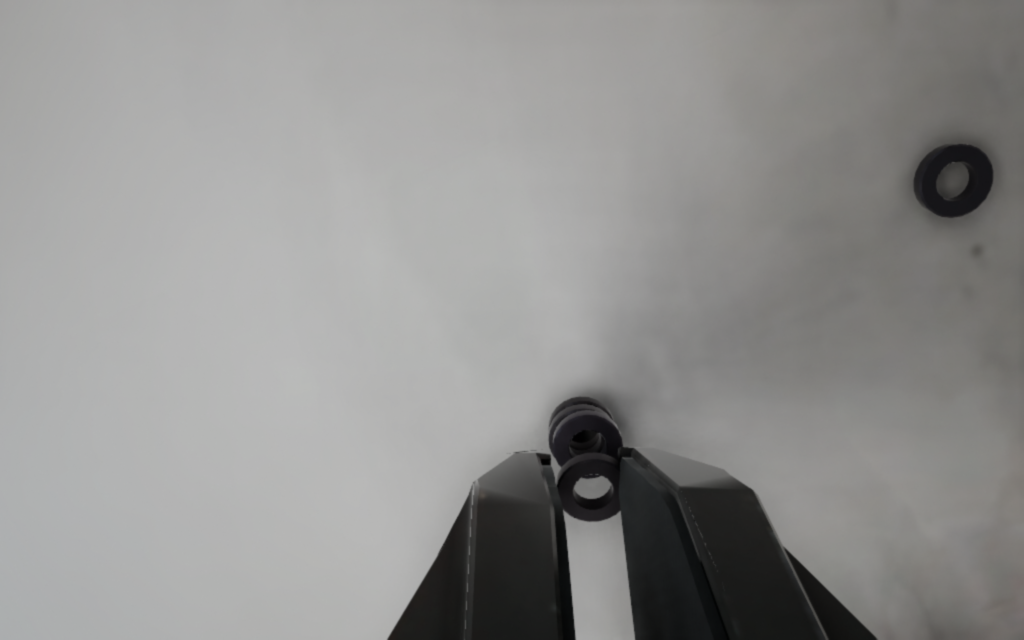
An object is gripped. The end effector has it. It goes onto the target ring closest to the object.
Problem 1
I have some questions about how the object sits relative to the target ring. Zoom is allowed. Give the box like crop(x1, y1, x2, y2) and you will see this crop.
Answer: crop(520, 370, 700, 550)
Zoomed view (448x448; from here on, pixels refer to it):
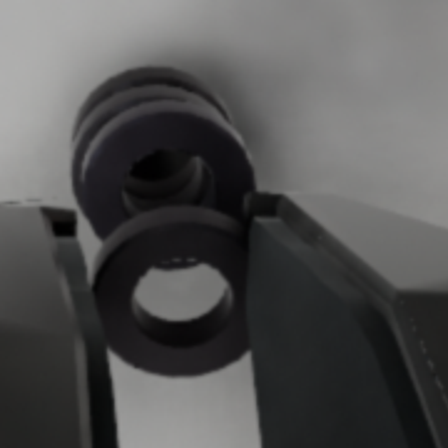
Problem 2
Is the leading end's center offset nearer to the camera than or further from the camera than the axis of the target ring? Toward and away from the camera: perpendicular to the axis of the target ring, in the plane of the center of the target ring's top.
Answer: Further
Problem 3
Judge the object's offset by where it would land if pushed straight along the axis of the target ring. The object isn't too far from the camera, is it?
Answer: Yes, it is.
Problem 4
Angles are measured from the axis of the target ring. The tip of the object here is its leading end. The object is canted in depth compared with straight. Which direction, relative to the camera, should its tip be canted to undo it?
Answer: Away from the camera
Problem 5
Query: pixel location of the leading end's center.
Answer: [179, 280]
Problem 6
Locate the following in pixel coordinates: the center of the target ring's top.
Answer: [169, 194]
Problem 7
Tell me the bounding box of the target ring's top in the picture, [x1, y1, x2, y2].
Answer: [82, 113, 257, 272]
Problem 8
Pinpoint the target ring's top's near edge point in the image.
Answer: [155, 114]
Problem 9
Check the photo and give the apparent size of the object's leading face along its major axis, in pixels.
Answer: 182 px
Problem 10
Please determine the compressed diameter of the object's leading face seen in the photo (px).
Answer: 154 px
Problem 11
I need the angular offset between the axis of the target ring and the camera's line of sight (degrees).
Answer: 25.7 deg
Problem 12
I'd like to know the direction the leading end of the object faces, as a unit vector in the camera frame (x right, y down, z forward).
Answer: [0.01, -0.37, 0.93]
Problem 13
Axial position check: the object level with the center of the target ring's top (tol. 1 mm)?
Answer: No
